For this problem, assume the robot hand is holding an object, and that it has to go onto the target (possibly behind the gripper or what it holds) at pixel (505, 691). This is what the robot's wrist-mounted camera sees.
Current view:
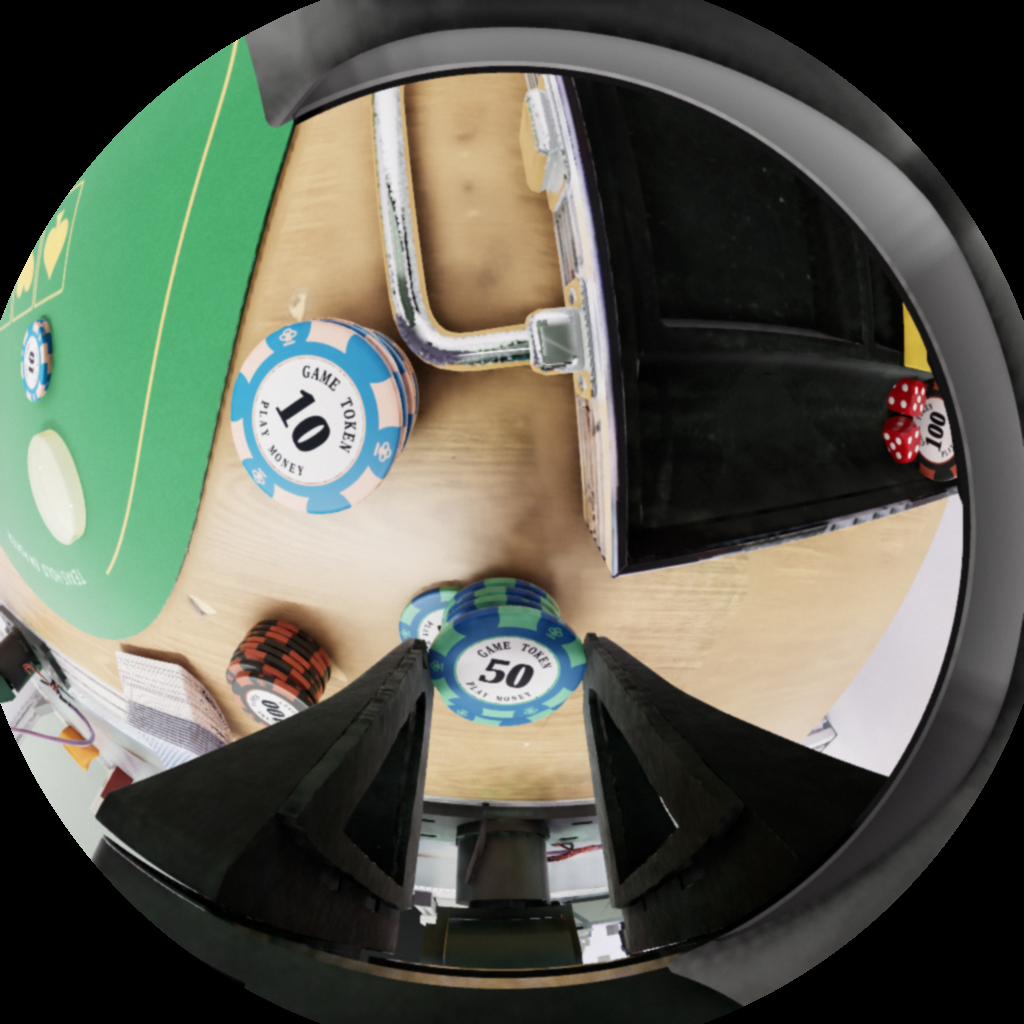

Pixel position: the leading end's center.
(506, 664)
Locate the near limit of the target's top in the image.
(503, 643)
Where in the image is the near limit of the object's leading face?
(505, 603)
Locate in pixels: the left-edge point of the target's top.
(436, 691)
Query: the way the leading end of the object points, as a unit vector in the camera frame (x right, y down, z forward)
[-0.03, -0.40, 0.92]
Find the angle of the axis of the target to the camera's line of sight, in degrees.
51.6
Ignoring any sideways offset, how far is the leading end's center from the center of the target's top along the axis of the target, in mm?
4.3 mm
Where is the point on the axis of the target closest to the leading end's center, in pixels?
(505, 702)
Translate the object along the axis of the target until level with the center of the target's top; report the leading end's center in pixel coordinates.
(506, 653)
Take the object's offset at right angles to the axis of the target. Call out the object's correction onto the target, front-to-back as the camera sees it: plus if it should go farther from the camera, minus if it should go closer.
+16.5 mm
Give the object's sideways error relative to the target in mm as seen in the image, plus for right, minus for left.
+0.7 mm
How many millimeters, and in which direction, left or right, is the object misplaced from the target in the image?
0.7 mm, right
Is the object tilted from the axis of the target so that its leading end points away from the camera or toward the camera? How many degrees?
0.7° away
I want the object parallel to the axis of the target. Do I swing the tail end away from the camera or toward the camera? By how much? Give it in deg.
0.7° away
